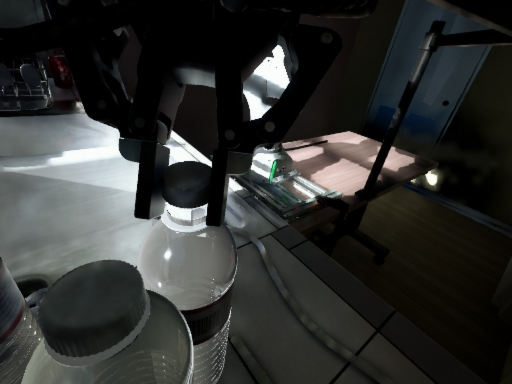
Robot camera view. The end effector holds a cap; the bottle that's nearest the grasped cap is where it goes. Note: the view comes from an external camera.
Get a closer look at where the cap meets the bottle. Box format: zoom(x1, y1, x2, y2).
zoom(130, 130, 230, 230)
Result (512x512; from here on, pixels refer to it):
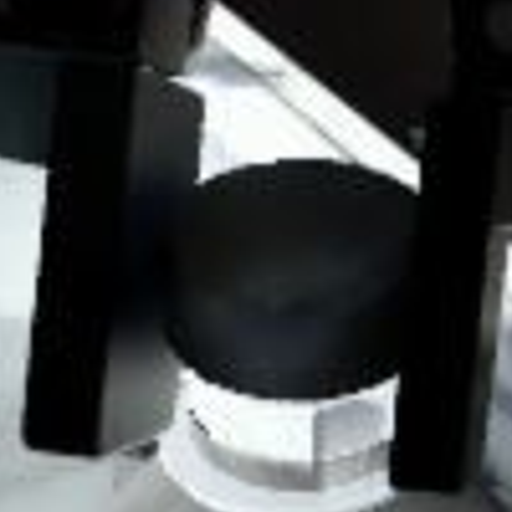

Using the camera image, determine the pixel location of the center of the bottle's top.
[305, 345]

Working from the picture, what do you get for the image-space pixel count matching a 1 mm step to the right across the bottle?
9.3

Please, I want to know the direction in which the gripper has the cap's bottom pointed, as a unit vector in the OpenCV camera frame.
[-0.11, 0.78, 0.62]

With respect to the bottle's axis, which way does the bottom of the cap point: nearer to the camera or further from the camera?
further

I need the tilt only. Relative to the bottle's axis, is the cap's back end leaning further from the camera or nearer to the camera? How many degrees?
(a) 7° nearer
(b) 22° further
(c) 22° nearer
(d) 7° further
a

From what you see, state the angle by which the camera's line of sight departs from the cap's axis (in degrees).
51°

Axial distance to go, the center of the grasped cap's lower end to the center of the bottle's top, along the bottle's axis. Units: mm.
4.0 mm

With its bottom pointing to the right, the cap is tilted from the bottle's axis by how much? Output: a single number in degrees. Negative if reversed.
3

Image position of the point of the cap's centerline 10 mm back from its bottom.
[301, 237]

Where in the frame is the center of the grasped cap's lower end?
[307, 312]

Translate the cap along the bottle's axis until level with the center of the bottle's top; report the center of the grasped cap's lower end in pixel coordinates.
[307, 342]

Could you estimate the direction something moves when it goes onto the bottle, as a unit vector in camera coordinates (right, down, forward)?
[-0.13, 0.85, 0.51]
